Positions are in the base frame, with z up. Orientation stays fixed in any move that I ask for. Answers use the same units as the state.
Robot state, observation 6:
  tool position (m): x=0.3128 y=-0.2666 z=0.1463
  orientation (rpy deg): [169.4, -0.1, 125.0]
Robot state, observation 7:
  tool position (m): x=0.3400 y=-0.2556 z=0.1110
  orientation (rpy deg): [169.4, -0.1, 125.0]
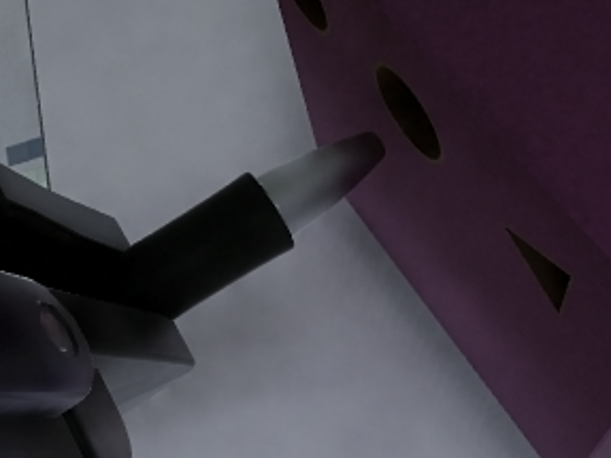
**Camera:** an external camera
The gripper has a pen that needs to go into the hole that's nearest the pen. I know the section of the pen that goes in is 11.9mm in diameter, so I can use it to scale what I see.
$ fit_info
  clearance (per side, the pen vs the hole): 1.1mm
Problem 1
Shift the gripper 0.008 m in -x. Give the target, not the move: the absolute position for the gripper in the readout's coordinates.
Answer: x=0.3320 y=-0.2556 z=0.1110
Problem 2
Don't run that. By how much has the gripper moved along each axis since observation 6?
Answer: x=0.0272 y=0.0110 z=-0.0353
